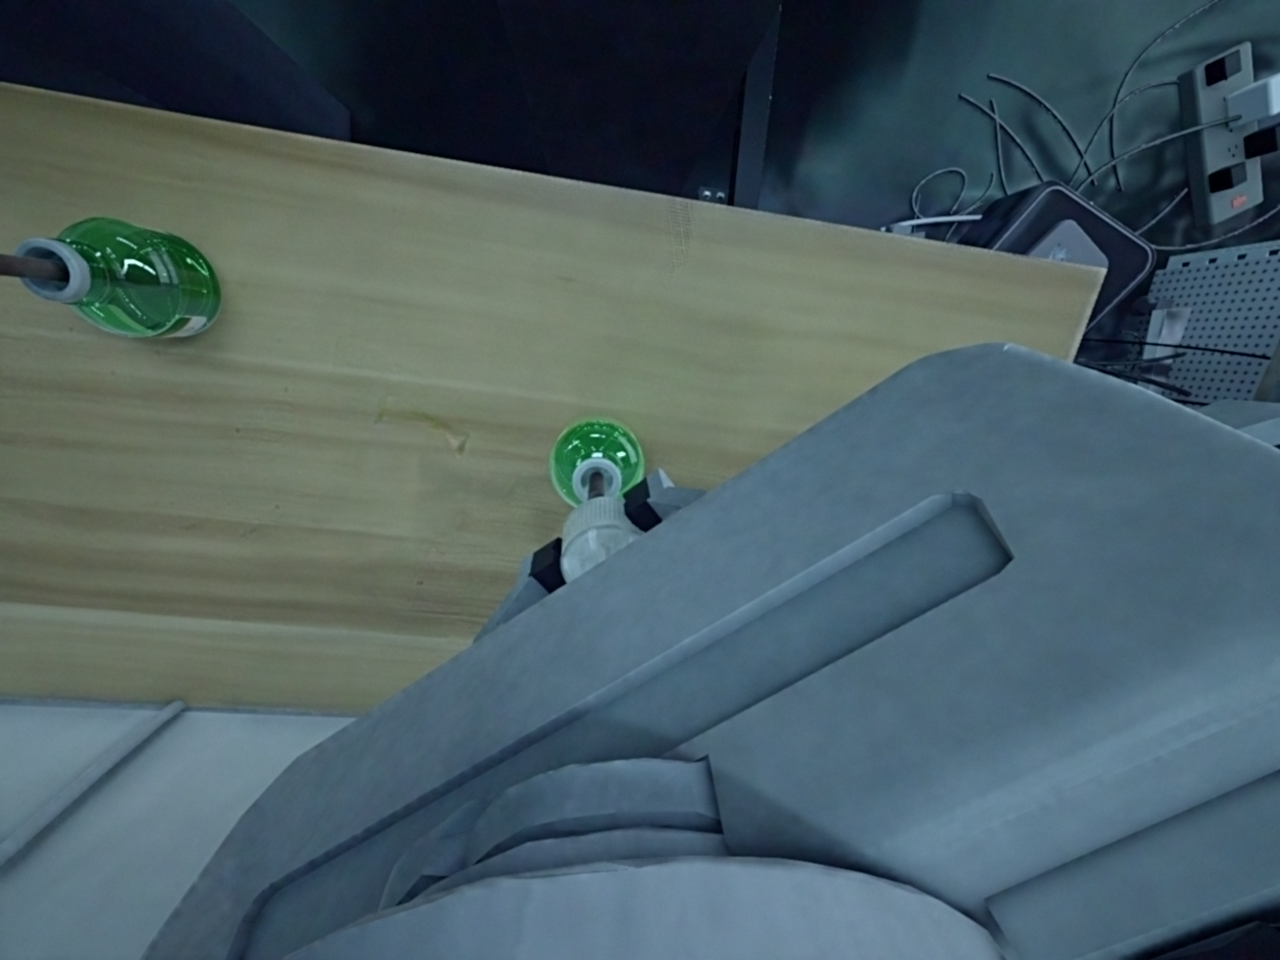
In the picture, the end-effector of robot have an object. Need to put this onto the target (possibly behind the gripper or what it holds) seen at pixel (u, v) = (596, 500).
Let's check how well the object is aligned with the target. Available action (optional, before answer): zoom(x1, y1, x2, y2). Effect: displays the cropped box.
zoom(550, 490, 670, 610)
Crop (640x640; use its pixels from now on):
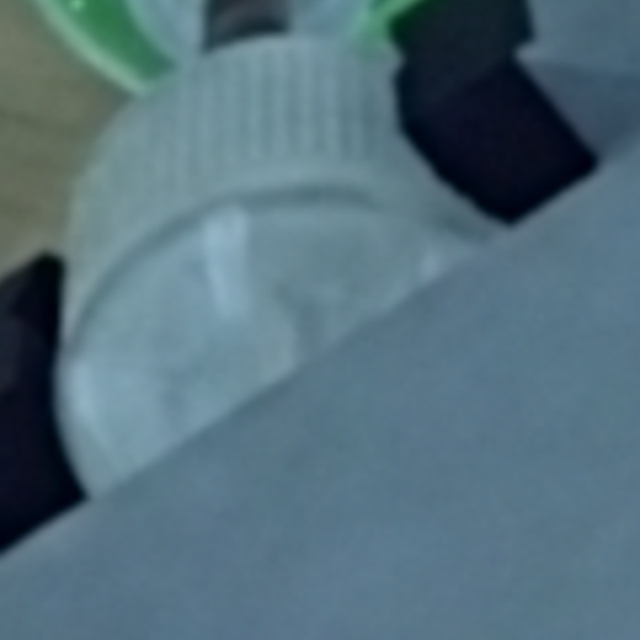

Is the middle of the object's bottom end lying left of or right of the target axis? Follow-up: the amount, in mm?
right, 4 mm

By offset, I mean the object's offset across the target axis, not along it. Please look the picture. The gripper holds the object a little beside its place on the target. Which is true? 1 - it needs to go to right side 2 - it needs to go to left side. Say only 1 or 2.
2

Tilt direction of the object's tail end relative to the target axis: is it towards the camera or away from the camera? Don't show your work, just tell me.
away

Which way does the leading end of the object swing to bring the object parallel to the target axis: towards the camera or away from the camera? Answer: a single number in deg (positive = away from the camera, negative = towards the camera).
+9
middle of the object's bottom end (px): [302, 238]
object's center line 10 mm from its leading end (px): [305, 327]
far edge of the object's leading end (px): [301, 431]
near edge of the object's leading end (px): [304, 30]
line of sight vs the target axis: 18°
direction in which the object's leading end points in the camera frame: [-0.08, -0.42, 0.91]
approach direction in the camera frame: [-0.08, -0.27, 0.96]
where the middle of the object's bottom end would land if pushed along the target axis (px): [298, 94]
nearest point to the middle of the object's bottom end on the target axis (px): [242, 194]
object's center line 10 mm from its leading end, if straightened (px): [304, 302]
